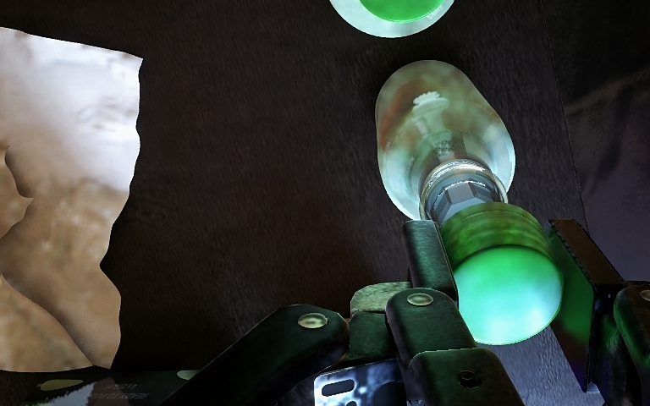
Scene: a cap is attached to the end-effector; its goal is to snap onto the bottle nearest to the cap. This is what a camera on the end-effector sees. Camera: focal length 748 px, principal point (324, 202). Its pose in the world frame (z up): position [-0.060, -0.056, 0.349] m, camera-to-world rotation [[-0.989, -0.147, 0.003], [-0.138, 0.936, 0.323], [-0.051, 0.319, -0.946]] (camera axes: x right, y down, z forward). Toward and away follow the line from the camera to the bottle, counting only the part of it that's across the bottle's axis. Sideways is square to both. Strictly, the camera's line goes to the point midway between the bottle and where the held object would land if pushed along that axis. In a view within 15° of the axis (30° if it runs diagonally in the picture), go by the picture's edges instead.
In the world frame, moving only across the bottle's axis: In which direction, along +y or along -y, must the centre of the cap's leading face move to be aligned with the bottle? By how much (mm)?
+y, 6.6 mm
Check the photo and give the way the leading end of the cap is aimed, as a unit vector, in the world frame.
[0.05, -0.16, -0.98]
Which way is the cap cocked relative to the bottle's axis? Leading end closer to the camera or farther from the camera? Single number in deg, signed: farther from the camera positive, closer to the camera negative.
-9.7
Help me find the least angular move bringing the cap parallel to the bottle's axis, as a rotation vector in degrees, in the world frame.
[9, 3, 0]
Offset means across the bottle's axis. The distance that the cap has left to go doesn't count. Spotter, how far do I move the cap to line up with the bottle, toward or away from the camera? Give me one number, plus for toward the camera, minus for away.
-6.8 mm
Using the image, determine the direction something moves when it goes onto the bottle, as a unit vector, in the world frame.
[0.00, 0.00, -1.00]
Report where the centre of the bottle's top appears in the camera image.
(472, 228)
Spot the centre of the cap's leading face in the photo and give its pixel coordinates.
(487, 251)
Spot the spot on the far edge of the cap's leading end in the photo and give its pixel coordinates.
(505, 294)
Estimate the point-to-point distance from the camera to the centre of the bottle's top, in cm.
20.5 cm
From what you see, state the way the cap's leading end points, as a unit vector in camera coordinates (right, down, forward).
[0.02, -0.48, 0.88]
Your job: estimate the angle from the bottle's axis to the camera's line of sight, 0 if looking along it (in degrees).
22.0°
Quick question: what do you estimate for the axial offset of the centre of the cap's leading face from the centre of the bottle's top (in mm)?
32.7 mm
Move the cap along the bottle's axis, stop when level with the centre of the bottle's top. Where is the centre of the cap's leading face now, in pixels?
(468, 204)
